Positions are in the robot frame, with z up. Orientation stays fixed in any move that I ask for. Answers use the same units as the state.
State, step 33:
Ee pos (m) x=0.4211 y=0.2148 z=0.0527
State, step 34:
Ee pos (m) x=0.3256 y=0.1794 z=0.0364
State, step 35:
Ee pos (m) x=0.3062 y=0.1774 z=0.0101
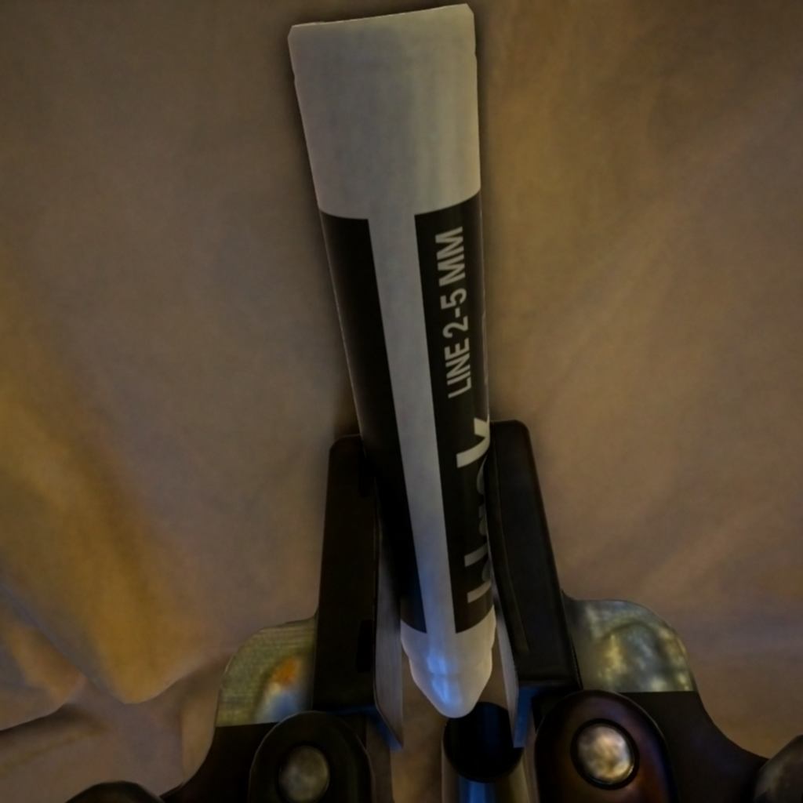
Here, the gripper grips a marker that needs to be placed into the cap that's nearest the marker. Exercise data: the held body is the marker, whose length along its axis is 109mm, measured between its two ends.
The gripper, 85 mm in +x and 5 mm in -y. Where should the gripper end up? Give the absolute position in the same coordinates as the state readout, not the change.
x=0.3912 y=0.1724 z=0.0101

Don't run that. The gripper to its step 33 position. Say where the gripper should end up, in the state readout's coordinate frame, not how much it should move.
x=0.4211 y=0.2148 z=0.0527
